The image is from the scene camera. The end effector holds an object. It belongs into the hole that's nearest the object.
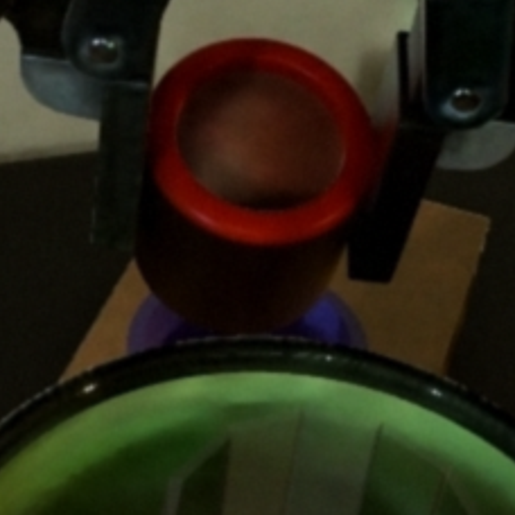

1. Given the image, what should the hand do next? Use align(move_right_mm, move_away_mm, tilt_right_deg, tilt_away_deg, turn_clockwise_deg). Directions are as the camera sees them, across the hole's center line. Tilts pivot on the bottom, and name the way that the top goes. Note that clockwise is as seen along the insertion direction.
align(4.6, 5.8, -5, 20, 0)
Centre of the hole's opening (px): (248, 344)
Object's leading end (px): (235, 238)
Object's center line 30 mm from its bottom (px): (259, 153)
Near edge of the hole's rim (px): (240, 426)
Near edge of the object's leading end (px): (221, 334)
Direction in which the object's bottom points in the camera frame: [-0.15, 0.38, 0.91]
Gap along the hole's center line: 33.4 mm
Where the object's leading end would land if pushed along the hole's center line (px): (223, 363)
